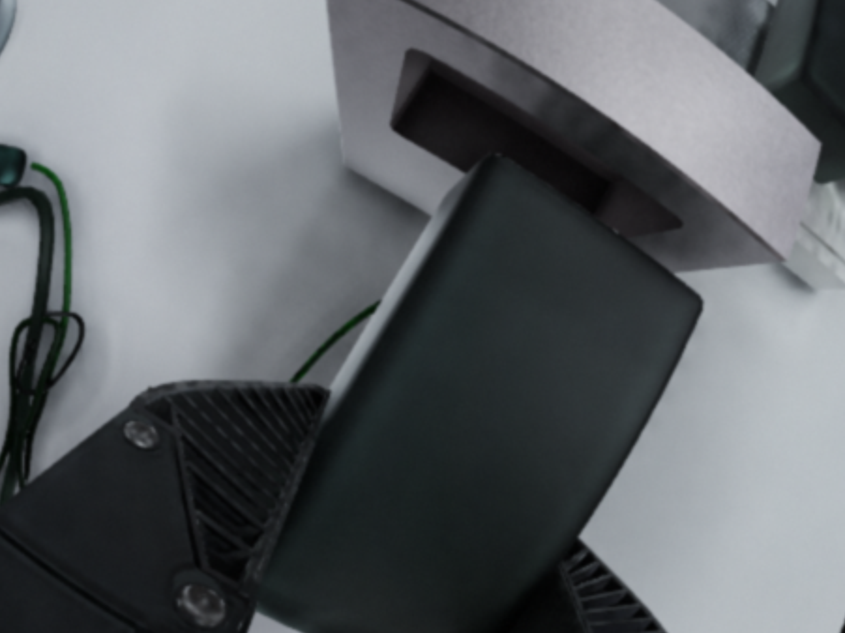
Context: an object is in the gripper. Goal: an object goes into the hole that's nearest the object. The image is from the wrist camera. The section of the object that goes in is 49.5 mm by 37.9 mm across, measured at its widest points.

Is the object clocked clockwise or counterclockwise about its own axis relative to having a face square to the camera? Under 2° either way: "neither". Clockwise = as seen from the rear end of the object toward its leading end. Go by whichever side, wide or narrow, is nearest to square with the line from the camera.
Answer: Clockwise

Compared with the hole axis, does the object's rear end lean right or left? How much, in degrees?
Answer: 0.3° left

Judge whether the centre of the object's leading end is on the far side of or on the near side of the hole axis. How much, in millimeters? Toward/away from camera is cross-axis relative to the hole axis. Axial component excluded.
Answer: 5.4 mm to the far side

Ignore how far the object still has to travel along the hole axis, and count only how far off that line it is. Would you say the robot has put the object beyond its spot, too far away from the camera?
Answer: Yes

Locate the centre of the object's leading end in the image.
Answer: (570, 233)

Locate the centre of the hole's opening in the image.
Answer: (517, 165)

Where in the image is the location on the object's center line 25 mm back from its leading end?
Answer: (510, 342)

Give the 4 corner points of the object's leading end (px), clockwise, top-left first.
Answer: (491, 141), (709, 294), (619, 294), (452, 187)

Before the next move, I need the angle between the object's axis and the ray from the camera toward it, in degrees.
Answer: 72.9

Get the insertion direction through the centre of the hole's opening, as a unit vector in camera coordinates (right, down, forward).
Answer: [0.50, -0.86, 0.05]

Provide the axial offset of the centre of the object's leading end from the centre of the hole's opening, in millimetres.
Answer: 5.1

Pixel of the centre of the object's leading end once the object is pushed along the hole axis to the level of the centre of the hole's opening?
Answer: (581, 211)

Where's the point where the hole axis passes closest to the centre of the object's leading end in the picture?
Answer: (505, 187)
